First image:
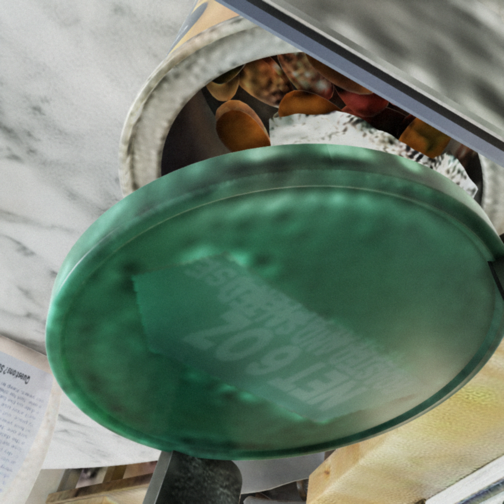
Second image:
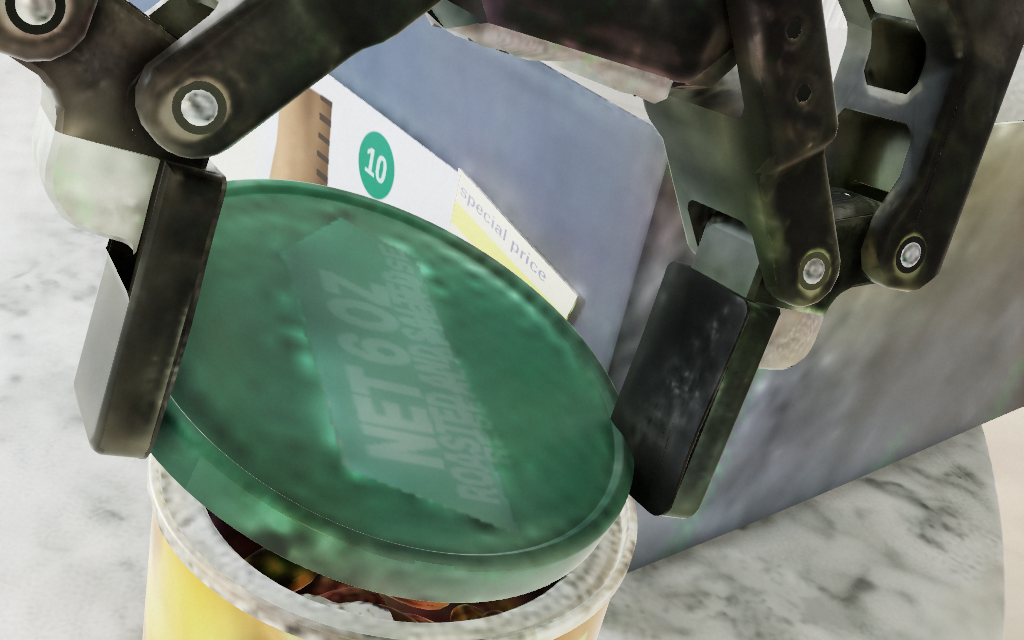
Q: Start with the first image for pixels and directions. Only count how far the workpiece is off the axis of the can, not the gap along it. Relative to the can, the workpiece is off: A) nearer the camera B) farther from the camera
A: B
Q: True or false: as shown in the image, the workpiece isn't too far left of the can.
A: False
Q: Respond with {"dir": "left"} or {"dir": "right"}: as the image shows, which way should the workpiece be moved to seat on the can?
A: {"dir": "right"}
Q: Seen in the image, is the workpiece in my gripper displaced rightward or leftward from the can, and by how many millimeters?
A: Leftward, 2.5 mm
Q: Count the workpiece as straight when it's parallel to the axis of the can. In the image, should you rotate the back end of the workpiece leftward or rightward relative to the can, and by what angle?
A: Leftward, 15°
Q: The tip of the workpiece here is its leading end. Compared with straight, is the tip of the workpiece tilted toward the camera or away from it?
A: The tip is tilted 3° away from the camera.
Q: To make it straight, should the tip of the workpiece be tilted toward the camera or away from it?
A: The tip should be tilted 3° toward the camera.
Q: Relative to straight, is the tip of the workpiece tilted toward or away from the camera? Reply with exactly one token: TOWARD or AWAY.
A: AWAY
